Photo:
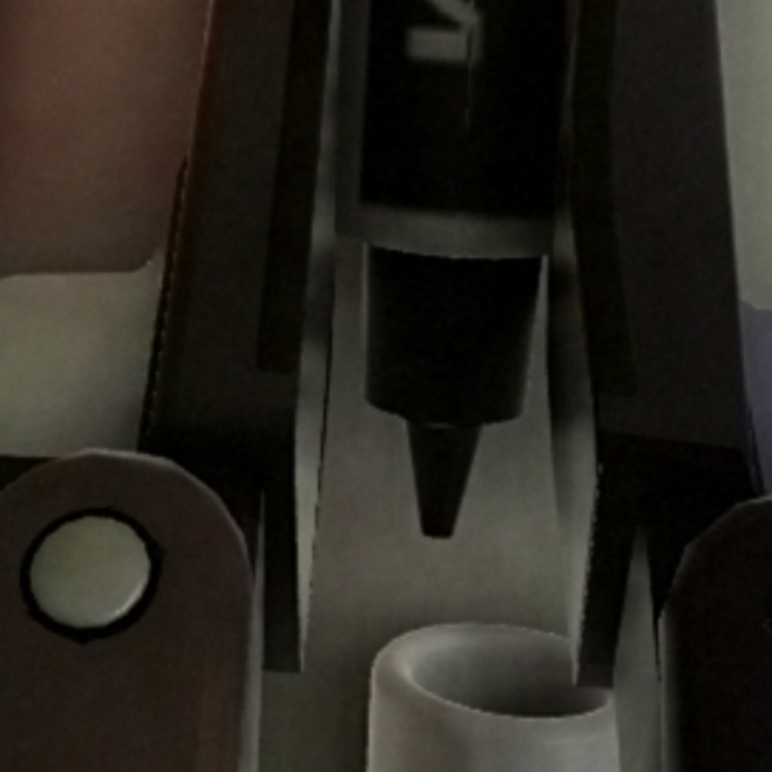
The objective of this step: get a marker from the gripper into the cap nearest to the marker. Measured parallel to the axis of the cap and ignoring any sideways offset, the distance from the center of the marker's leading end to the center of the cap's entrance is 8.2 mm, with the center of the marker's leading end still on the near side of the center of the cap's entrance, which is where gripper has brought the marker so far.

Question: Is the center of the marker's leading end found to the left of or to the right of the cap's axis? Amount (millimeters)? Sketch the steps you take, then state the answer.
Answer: Leading end at (437, 532), cap at (509, 670)
Gap along the axis ≈ 8.2 mm
Pushed straight in, it lands at (427, 670)
Its miss has a component of 81.1 px to the left
Scale that way ≈ 16.78 px/mm
Offset = 81.1 / 16.78 = 4.8 mm
So: Left, 4.8 mm
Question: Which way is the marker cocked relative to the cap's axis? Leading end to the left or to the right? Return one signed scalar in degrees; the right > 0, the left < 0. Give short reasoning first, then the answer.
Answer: Leading end at (437, 532)
20 mm back along its center line: (455, 200)
If it were straight, that would be at (460, 198)
The difference has a component of 4.6 px to the left
At about 16.67 px/mm, that's 4.6 / 16.67 = 0.3 mm
Its tail end leans asin(0.3 / 20) = 1° that way, so its leading end points to the right
So: 1
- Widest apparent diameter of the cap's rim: 203 px
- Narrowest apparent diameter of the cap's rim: 76 px
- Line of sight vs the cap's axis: 69°
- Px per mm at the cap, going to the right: 16.7
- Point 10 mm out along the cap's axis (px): (520, 503)
